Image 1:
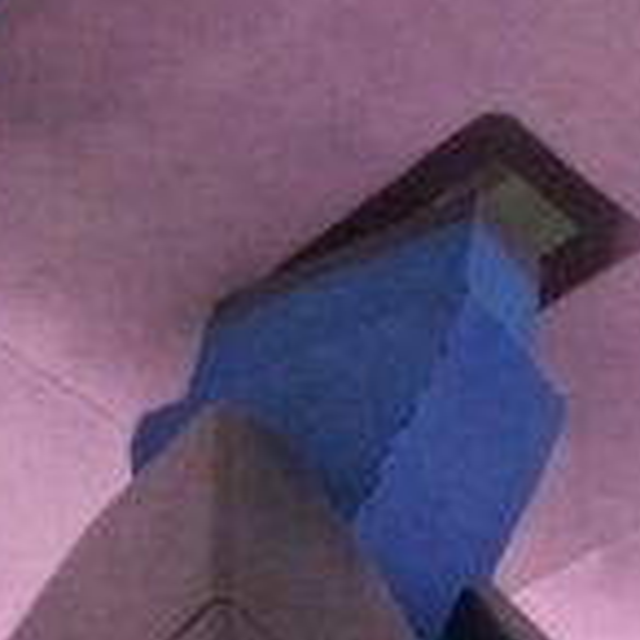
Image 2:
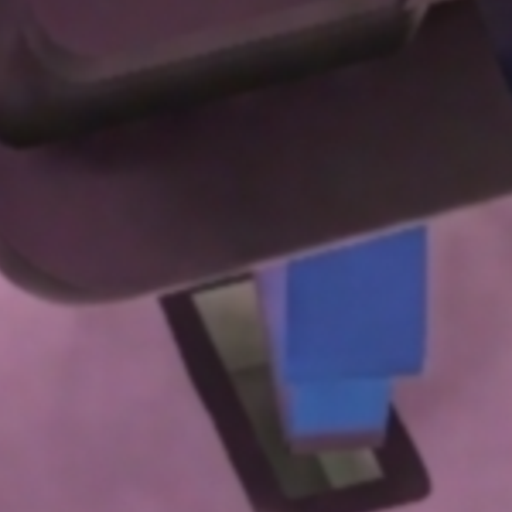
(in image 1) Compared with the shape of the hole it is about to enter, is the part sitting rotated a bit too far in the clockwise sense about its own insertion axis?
Yes

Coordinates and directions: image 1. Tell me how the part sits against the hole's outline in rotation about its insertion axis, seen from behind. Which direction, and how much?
Clockwise, 12 degrees

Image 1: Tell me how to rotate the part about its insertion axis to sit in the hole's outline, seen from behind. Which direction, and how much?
Counterclockwise, 12 degrees

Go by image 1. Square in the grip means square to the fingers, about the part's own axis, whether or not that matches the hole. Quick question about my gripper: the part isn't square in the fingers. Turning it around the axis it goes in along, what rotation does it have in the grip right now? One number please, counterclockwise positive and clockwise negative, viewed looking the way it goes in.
-13°

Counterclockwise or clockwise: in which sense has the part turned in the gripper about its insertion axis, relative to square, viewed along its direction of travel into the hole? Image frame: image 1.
Clockwise

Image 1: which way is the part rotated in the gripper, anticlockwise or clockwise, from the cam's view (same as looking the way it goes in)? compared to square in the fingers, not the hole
clockwise

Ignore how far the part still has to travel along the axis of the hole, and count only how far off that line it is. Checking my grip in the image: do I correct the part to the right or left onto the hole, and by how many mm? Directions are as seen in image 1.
Right, 3 mm
